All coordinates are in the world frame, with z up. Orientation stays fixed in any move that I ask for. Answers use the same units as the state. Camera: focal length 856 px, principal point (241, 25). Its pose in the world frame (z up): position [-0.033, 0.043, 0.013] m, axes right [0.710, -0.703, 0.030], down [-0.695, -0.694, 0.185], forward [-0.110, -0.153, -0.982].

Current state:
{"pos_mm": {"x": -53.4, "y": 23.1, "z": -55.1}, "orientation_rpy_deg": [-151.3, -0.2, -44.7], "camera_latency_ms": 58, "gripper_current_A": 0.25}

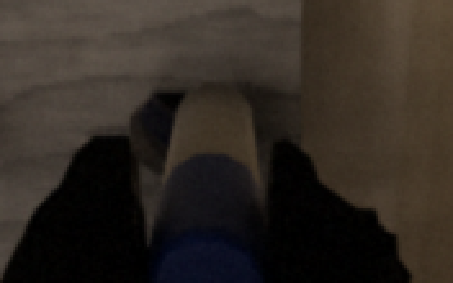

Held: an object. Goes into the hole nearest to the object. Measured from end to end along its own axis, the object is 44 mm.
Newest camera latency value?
58 ms

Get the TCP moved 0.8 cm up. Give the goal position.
{"x": -53.4, "y": 23.1, "z": -47.1}
